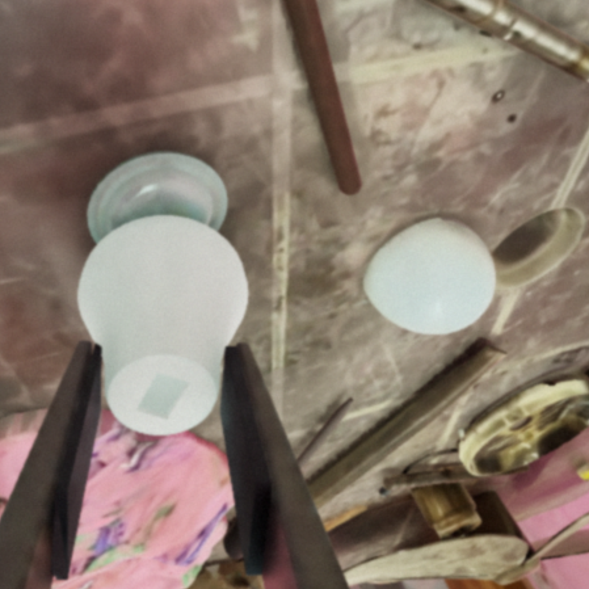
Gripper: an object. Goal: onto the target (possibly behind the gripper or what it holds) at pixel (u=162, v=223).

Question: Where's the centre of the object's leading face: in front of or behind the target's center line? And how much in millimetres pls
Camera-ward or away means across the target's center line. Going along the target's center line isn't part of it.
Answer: Behind, 21 mm
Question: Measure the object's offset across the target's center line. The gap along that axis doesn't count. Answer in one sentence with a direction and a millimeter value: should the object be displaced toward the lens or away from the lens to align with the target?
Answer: It should be displaced 21 mm toward the lens.
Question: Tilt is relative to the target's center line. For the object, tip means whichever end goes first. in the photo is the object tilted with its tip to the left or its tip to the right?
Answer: right
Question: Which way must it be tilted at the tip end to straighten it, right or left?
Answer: left
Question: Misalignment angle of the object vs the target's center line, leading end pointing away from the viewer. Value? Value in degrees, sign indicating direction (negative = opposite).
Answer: 13.1
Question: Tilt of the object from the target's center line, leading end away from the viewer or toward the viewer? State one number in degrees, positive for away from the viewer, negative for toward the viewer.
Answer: 13.1
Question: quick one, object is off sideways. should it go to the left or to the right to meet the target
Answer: to the right
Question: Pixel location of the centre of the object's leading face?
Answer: (164, 285)
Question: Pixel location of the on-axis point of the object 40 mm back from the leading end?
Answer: (162, 374)
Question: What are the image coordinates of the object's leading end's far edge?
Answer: (177, 347)
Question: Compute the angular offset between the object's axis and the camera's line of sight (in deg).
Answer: 36.2 degrees
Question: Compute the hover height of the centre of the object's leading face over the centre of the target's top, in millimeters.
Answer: 9 mm
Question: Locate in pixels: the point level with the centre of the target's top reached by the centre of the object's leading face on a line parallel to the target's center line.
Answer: (160, 267)
